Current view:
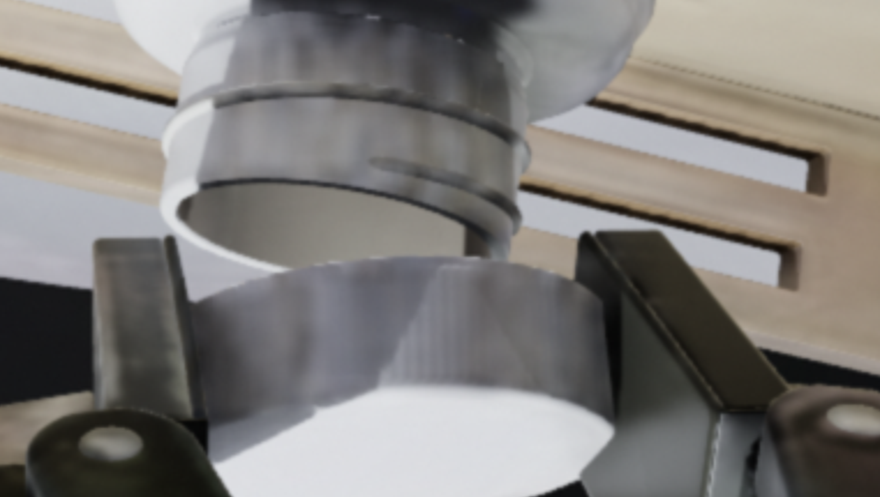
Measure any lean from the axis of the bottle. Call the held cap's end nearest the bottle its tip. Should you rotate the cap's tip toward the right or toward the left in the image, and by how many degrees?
Toward the right, 12°
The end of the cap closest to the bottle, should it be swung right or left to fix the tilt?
It should be swung right.
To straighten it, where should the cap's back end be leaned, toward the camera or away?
It should be leaned away from the camera.
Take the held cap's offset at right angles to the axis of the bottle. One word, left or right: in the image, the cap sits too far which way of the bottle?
right
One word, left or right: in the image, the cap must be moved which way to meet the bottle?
left
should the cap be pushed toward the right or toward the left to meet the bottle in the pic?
toward the left
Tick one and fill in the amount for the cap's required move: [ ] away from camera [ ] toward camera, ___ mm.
Away from camera, 17 mm
